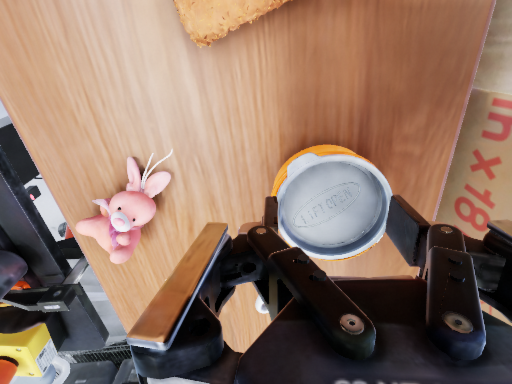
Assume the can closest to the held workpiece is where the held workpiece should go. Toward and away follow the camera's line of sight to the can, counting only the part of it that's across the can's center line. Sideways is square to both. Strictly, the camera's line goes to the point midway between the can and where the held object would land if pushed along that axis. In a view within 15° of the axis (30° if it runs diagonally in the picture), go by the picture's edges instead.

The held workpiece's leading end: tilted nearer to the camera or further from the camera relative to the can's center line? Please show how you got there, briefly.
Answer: If it were straight, the held workpiece would be seen about 36° from end-on
It's seen about 27° from end-on
Its rear end leans 36 - 27 = 9° nearer to the camera, so its leading end points further from the camera
=> further

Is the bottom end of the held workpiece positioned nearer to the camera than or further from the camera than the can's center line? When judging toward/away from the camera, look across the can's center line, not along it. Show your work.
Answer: Leading end at [329, 204], can at [339, 225]
Gap along the axis ≈ 8.7 mm
Pushed straight in, it lands at [326, 197]
Its miss has a component of 31.4 px nearer to the camera
Scale that way ≈ 1.25 px/mm
Offset = 31.4 / 1.25 = 25.1 mm
=> nearer

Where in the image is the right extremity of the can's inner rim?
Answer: [386, 208]

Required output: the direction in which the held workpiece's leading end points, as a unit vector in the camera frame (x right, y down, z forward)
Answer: [0.06, -0.39, 0.92]

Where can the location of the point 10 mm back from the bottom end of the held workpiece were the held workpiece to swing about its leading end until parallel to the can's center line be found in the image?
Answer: [333, 214]
